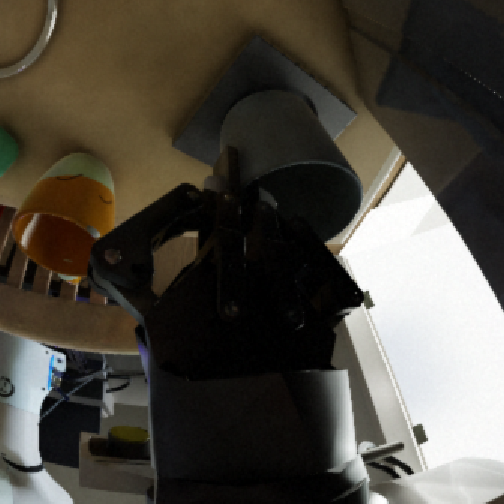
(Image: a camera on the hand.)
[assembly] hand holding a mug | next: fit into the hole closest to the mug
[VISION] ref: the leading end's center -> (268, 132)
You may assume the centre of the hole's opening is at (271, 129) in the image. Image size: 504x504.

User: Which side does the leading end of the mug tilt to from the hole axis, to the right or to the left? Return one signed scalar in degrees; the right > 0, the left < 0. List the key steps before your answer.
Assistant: Leading end at (268, 132)
50 mm back along its center line: (282, 173)
If it were straight, that would be at (283, 170)
The difference has a component of 1.8 px to the left
At about 1.46 px/mm, that's 1.8 / 1.46 = 1.2 mm
Its back end leans asin(1.2 / 50) = 1° that way, so its leading end points to the right
=> 1

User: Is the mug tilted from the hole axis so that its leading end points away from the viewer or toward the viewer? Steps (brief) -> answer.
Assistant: If it were straight, the mug would be seen about 34° from end-on
It's seen about 36° from end-on
Its back end leans 36 - 34 = 2° away from the viewer, so its leading end points toward the viewer
=> Toward

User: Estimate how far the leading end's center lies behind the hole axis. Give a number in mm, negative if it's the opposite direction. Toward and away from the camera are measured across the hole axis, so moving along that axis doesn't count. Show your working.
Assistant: Leading end at (268, 132), hole at (271, 129)
Gap along the axis ≈ 11.5 mm
Pushed straight in, it lands at (266, 125)
Its miss has a component of 5.8 px toward the viewer
Scale that way ≈ 0.99 px/mm
Offset = 5.8 / 0.99 = 5.9 mm
=> -5.9
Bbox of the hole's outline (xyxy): [221, 83, 318, 168]
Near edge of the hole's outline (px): (255, 87)
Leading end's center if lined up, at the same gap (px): (274, 136)
